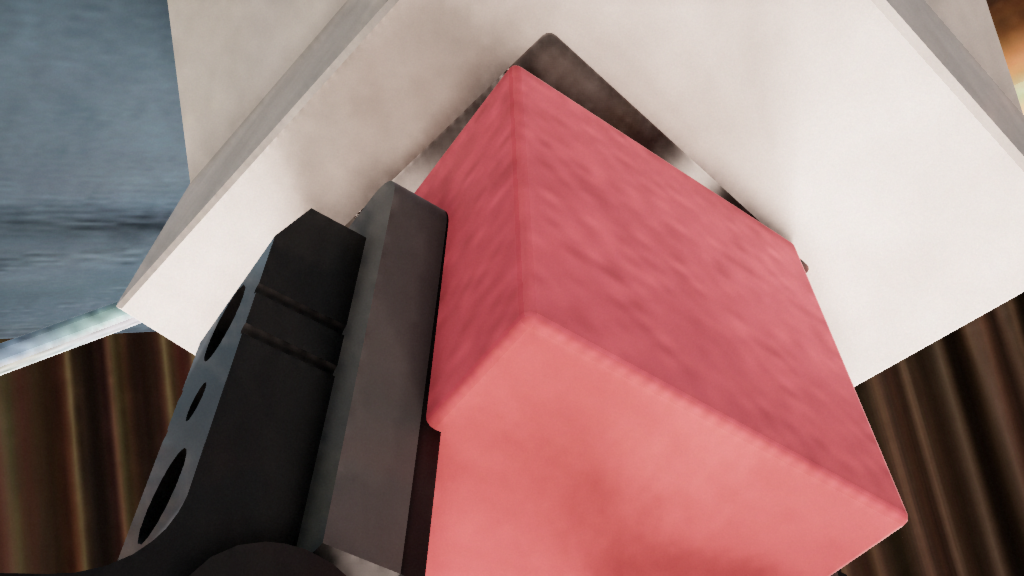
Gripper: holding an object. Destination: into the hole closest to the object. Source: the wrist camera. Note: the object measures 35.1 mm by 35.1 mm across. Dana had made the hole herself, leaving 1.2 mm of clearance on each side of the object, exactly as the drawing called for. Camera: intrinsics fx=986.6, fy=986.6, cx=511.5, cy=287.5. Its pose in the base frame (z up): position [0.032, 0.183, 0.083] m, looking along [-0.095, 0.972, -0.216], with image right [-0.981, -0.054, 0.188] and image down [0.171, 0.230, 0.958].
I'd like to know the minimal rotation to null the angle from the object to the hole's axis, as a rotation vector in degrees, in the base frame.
[-1, 5, 4]

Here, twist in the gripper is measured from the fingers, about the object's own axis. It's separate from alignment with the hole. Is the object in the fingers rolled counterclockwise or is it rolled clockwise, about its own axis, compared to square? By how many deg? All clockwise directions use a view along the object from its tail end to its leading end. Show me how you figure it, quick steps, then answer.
Across its leading end, its midline runs from [408, 197] to [681, 350]
Square in the fingers, that would run from [407, 198] to [681, 349]
So it's rolled about 0°
So: 0°

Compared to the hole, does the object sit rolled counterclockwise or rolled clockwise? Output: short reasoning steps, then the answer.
Across its leading end, its midline runs from [408, 197] to [681, 350]
Matched to the hole, that would run from [421, 182] to [667, 361]
So it's rolled about 7° counterclockwise
So: Counterclockwise

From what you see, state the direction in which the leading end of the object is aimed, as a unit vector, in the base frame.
[-0.16, 0.62, -0.77]

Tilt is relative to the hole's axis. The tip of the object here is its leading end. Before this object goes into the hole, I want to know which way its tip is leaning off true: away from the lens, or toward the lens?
Away from the lens

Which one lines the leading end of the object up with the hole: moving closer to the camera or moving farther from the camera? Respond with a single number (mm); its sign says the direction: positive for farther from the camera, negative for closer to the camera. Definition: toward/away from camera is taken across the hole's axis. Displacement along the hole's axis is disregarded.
0.3

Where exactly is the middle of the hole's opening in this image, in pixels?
[554, 264]

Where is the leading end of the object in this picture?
[553, 278]

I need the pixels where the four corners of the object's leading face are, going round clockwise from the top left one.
[513, 59], [796, 243], [583, 441], [320, 313]

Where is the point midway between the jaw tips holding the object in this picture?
[541, 399]

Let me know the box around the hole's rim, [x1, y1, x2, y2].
[309, 29, 812, 434]

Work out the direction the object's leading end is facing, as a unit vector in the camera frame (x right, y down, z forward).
[-0.02, -0.62, 0.79]

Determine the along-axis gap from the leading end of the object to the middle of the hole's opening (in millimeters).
2.7 mm

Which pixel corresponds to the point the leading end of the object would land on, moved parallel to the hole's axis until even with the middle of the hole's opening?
[554, 262]
